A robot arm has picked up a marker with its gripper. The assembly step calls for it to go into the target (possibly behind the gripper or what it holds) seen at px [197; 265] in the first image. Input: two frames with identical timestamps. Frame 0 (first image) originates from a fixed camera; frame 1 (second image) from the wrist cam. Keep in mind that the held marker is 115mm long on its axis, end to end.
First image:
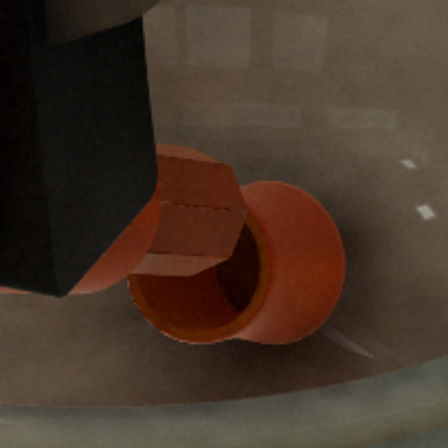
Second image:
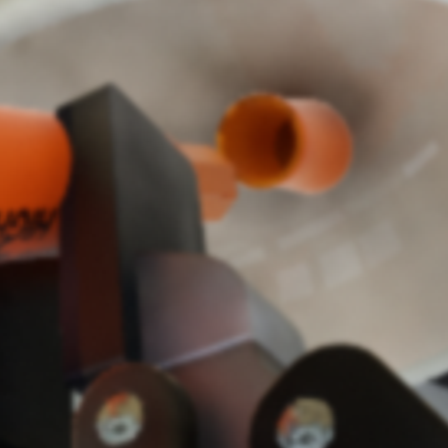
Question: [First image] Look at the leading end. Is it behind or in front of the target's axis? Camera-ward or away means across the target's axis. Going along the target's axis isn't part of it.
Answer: in front

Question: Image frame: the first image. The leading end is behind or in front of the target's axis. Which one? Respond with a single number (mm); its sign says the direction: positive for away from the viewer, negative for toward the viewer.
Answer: -6.3

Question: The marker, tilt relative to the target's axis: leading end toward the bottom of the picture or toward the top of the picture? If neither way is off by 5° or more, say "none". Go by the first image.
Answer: none

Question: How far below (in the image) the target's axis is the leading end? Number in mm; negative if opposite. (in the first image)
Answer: -5.8

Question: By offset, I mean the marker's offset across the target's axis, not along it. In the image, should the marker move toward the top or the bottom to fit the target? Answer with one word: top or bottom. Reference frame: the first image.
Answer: bottom
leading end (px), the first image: [188, 212]
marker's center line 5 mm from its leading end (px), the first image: [169, 210]
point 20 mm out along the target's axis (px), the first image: [133, 268]
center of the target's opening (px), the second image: [258, 141]
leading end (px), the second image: [201, 185]
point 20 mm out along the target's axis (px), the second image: [213, 136]
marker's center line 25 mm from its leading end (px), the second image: [140, 185]
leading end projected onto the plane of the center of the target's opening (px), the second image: [247, 185]
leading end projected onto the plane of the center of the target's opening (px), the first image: [249, 212]
